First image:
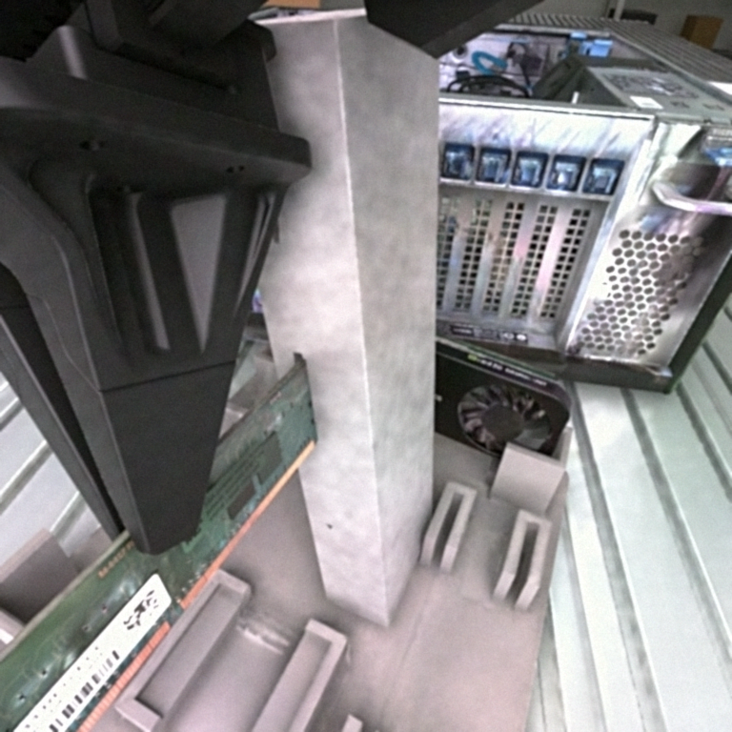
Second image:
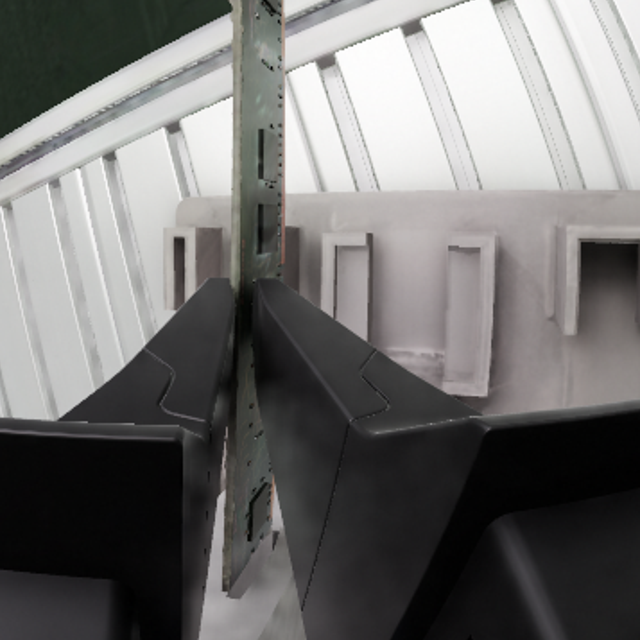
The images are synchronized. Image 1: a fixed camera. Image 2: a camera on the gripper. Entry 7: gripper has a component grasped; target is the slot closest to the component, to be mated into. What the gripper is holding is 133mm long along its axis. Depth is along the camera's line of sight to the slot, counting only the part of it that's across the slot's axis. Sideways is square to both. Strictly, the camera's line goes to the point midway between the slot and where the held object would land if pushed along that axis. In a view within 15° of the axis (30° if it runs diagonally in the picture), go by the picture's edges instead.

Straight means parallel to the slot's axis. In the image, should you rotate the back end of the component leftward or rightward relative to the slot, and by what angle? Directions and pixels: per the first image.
Rightward, 2°

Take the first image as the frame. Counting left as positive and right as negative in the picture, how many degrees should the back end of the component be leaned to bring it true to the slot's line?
-2°

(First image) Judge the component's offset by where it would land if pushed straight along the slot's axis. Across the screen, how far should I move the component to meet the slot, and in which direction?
2 mm to the left

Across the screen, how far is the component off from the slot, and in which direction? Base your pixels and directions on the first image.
2 mm to the right

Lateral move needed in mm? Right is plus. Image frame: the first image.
-2 mm
